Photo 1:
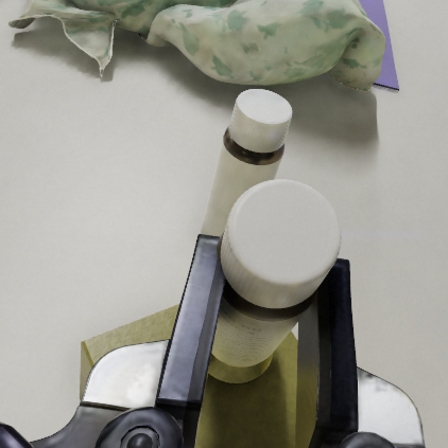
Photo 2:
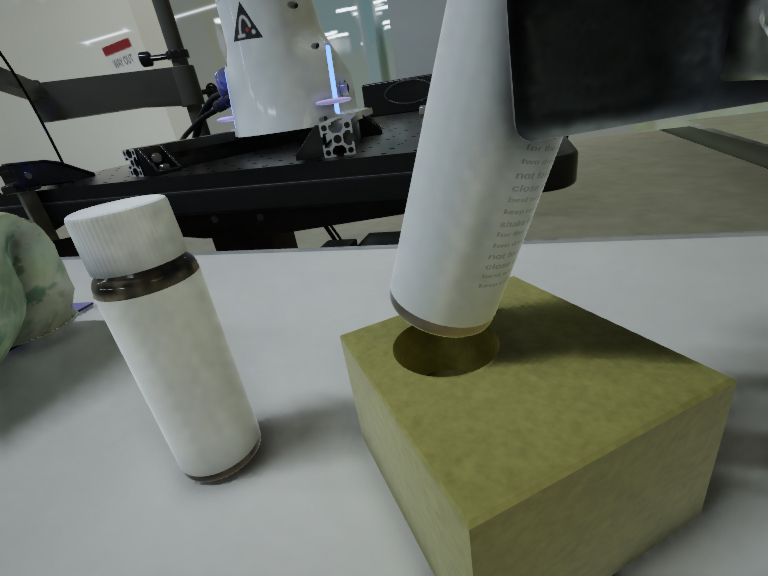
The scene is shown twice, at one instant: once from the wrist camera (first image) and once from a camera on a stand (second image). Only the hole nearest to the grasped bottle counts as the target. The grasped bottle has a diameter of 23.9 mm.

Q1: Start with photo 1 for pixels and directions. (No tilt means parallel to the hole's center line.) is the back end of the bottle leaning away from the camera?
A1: no
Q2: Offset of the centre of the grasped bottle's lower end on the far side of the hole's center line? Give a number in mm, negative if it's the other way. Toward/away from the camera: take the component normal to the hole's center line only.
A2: 0.5
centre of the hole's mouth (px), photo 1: [234, 344]
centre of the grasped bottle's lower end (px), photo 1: [241, 326]
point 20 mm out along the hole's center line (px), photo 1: [248, 308]
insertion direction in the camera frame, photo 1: [-0.27, 0.73, 0.63]
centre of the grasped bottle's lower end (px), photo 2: [439, 307]
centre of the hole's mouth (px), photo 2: [444, 343]
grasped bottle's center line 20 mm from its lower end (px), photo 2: [462, 227]
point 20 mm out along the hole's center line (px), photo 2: [437, 265]
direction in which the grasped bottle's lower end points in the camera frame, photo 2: [-0.16, 0.83, 0.53]
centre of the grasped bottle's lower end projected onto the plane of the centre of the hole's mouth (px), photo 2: [442, 342]
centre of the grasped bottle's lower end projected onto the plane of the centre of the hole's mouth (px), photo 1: [235, 342]
